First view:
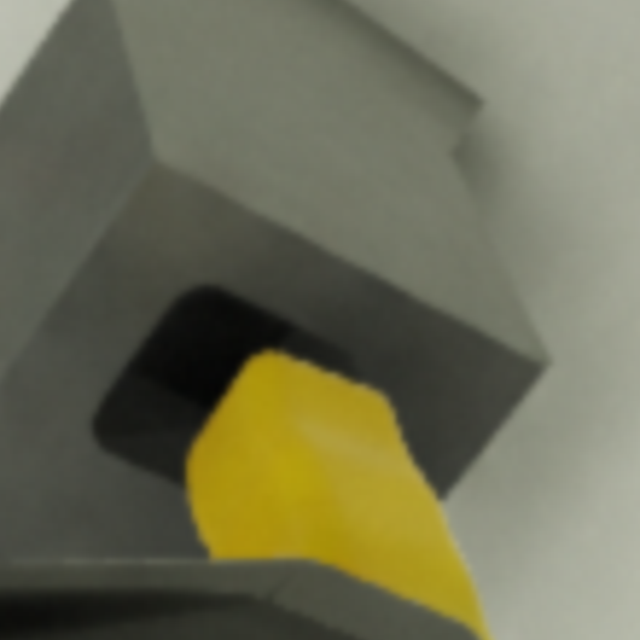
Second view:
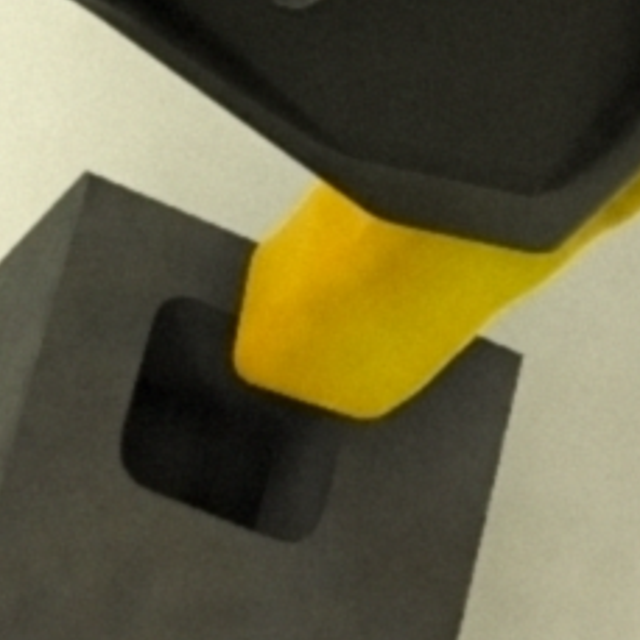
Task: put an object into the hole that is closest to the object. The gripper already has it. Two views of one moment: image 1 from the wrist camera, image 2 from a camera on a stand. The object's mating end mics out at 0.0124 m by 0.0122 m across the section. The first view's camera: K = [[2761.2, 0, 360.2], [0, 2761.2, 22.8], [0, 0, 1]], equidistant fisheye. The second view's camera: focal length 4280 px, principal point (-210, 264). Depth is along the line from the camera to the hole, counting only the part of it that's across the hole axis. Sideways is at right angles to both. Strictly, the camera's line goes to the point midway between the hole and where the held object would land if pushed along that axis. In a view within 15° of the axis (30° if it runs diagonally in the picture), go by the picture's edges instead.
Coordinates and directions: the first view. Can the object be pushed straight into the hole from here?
Not yet. Roll the object 5.1° clockwise, as seen from its rear end. Move the object 3.6 mm left and 1.9 mm to the far side. Then push it straight in.
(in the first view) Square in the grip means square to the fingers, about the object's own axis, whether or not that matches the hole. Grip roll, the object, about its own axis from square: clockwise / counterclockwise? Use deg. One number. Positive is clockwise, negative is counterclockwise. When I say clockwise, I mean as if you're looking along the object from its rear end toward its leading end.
1.6
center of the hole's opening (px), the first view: (225, 401)
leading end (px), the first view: (283, 418)
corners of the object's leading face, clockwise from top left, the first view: (252, 332), (386, 385), (313, 501), (179, 451)
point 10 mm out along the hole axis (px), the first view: (246, 476)
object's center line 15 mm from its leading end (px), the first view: (325, 540)
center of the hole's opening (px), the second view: (237, 419)
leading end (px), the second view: (303, 341)
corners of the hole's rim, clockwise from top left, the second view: (162, 283), (361, 366), (313, 557), (109, 473)
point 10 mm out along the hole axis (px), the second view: (295, 370)
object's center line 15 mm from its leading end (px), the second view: (400, 261)
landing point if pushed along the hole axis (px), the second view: (262, 376)
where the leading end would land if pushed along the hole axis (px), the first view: (266, 366)
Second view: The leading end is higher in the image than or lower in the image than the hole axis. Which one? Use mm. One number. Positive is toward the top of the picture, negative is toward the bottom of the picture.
1.1
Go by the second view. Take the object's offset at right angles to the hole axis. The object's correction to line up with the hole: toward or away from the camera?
Toward
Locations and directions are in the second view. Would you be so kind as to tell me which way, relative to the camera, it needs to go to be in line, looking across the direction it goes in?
Toward the camera
